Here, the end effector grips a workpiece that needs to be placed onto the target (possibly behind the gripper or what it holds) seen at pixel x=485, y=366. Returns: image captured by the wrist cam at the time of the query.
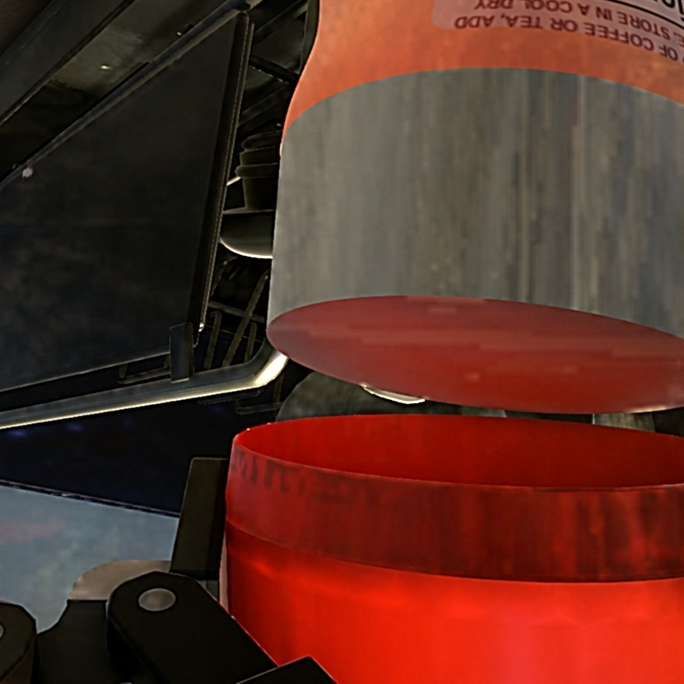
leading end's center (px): (478, 441)
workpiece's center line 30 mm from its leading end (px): (477, 650)
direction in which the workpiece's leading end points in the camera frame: [0.02, -1.00, 0.04]
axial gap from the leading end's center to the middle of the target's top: 11.2 mm
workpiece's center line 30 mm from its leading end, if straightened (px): (460, 660)
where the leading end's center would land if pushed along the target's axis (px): (484, 367)

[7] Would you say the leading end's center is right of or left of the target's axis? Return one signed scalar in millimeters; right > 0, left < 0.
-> -0.2

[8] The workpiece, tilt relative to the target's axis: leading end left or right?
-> left

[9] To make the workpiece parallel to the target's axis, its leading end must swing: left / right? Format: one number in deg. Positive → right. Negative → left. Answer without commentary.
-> 4.1

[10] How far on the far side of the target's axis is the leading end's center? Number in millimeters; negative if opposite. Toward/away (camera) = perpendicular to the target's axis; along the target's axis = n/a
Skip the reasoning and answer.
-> 0.6

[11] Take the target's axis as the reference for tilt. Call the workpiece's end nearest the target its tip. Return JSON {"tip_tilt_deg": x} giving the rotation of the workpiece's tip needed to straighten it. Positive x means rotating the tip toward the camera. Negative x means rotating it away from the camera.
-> {"tip_tilt_deg": -17.1}

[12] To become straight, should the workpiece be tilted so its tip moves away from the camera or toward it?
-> It should be tilted so its tip moves away from the camera.
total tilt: 17.6°
